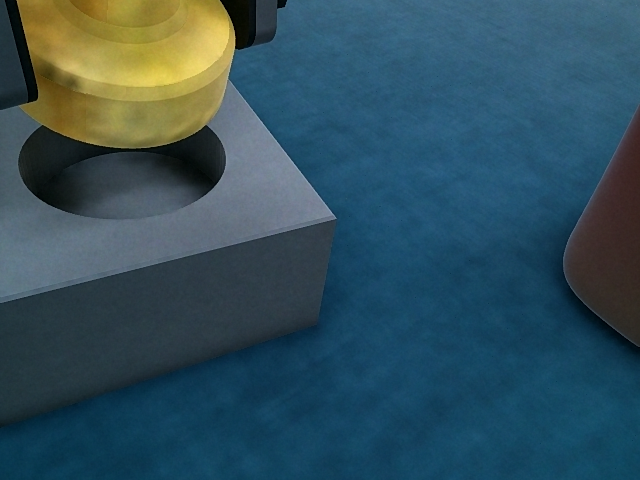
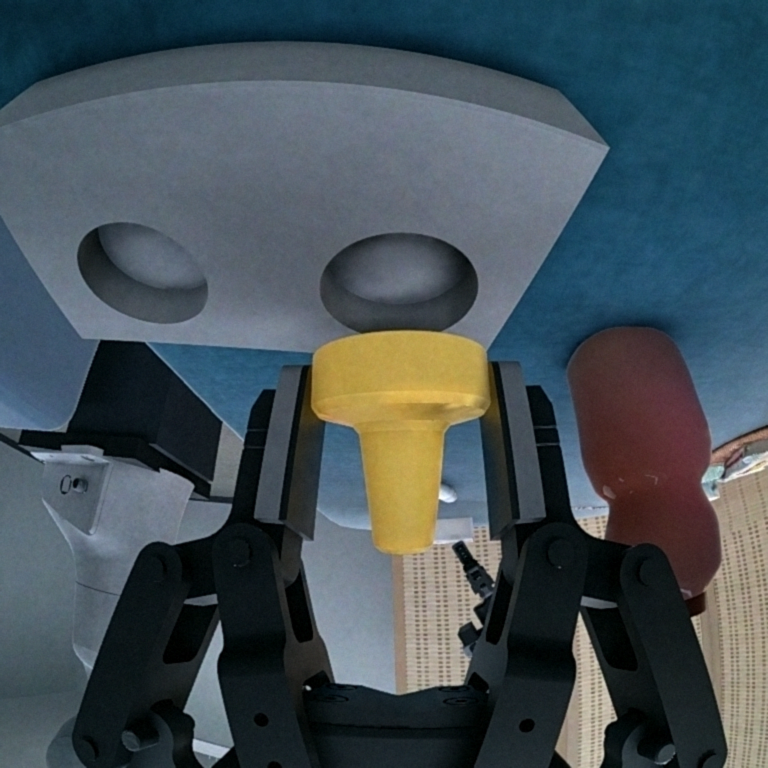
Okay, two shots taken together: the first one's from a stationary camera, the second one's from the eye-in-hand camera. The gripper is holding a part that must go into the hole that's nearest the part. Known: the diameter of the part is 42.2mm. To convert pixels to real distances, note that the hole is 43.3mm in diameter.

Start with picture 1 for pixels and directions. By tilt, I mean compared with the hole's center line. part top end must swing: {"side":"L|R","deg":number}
{"side":"L","deg":7}
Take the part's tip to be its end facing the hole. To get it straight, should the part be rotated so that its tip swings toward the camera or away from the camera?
Toward the camera
